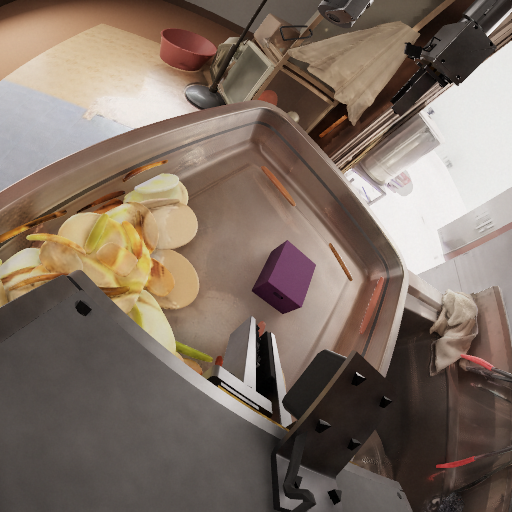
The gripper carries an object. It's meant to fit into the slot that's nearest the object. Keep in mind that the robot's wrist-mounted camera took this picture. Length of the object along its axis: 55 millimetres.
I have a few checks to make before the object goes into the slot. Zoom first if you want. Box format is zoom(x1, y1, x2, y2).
zoom(230, 280, 330, 380)
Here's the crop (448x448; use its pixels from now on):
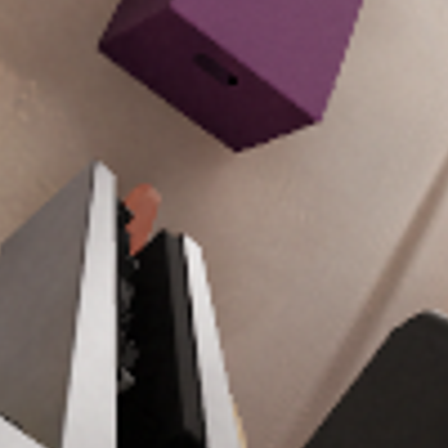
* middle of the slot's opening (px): (215, 69)
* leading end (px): (151, 187)
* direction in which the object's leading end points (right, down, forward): [0.43, -0.66, 0.61]
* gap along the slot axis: 21.8 mm
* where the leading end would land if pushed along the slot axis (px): (198, 79)
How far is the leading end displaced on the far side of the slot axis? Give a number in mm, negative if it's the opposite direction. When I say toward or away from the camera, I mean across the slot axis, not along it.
4.9
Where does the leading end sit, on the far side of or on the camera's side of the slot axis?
far side
